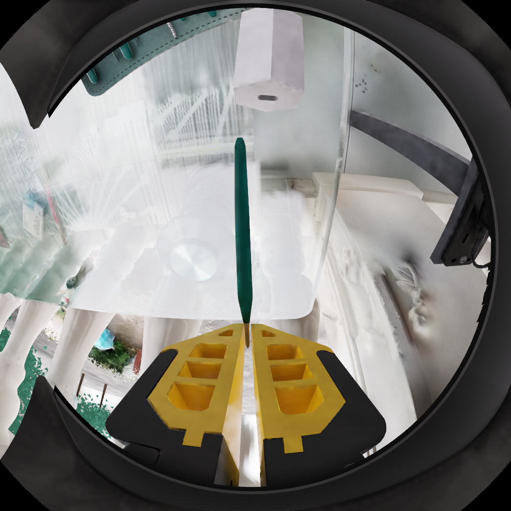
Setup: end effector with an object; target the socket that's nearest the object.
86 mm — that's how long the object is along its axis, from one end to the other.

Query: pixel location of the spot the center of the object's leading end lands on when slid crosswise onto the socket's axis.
(265, 142)
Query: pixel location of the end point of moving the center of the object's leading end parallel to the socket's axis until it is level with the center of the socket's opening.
(243, 91)
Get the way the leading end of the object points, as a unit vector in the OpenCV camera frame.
[-0.03, -0.94, -0.33]
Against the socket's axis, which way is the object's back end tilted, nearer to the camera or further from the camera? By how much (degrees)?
Further, 6 degrees
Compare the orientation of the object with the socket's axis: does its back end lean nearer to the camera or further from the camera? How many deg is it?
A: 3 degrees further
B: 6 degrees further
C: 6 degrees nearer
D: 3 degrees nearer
B
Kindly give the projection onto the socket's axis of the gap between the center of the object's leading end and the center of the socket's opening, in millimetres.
18.5 mm
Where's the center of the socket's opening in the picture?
(267, 97)
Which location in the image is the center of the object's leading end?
(239, 137)
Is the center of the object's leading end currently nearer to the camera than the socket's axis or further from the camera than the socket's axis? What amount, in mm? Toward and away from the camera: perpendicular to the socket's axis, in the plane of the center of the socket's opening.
Nearer, 4.5 mm
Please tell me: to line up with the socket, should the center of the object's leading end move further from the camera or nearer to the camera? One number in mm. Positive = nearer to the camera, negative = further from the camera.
-4.5
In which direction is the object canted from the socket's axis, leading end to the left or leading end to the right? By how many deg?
Left, 5 degrees
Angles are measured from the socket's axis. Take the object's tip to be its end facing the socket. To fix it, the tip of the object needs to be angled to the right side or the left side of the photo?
It needs to be angled to the right side.
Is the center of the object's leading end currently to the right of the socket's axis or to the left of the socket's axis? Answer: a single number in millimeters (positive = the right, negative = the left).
-8.9
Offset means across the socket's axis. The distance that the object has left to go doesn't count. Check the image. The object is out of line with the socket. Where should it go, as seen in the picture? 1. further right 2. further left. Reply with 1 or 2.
1
